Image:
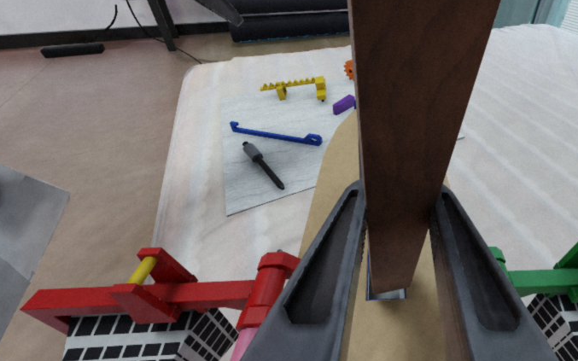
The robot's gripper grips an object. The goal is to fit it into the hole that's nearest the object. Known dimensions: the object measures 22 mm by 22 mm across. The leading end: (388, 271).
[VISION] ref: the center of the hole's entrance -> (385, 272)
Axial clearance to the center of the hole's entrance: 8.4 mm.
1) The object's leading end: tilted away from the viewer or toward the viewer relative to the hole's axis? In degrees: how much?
11 degrees away

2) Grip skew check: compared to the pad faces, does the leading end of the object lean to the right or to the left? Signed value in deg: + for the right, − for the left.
0

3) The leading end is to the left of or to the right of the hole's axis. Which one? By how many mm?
1.5 mm right

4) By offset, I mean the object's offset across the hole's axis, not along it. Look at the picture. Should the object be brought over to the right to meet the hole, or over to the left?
left

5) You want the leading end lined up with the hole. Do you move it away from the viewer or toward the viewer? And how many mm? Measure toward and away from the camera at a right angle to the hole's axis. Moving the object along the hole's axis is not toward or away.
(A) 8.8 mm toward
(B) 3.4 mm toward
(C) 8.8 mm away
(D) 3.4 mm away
D

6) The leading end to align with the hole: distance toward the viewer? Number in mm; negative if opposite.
-3.4

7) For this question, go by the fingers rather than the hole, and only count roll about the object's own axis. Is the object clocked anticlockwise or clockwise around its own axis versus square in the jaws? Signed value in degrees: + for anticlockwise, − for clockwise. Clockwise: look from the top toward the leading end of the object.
12

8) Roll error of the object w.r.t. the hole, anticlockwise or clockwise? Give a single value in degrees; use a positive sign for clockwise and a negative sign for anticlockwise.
-8
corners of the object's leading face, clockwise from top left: (368, 256), (401, 250), (409, 287), (373, 295)
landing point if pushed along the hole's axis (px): (387, 278)
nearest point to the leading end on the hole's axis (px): (386, 265)
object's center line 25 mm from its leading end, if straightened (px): (390, 248)
